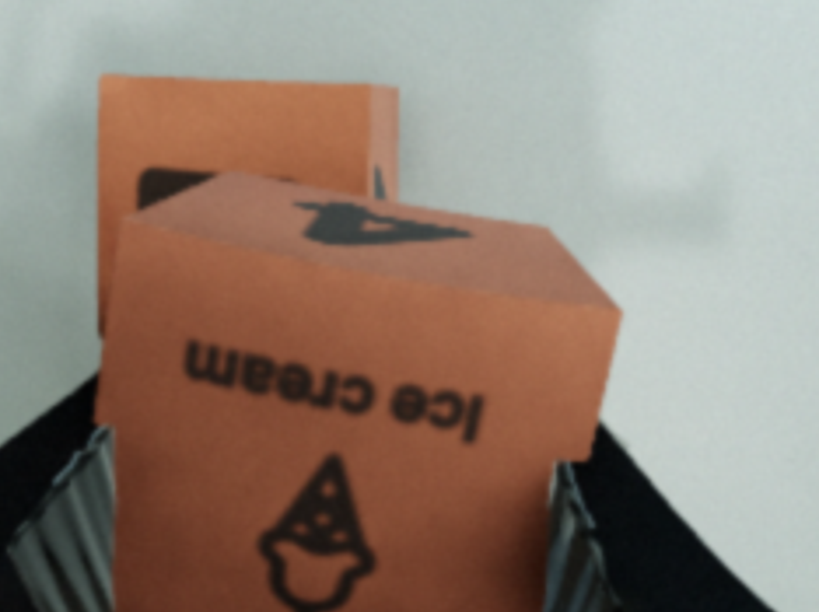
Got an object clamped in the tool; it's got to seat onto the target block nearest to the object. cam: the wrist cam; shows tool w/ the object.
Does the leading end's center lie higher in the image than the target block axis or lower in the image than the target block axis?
lower
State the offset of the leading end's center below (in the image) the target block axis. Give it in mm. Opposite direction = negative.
18.2
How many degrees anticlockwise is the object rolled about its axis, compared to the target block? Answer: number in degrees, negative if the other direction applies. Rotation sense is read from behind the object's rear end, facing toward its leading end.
-10
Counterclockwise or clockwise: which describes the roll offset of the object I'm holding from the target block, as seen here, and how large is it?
Clockwise, 10°.
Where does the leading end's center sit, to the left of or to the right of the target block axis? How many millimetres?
right, 25.1 mm
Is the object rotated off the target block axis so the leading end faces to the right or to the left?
left
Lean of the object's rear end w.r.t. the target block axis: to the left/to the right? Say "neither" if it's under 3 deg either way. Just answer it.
right
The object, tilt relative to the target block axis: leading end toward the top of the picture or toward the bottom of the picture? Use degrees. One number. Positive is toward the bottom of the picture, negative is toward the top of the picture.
-1
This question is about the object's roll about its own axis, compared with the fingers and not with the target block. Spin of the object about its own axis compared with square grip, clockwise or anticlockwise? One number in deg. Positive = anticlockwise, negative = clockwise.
-8
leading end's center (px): [360, 352]
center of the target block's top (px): [225, 220]
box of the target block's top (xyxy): [96, 72, 370, 368]
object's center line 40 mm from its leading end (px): [335, 460]
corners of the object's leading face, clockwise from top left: [229, 169], [548, 226], [486, 510], [185, 453]
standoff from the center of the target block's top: 12.6 mm
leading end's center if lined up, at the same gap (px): [201, 231]
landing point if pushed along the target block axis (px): [371, 330]
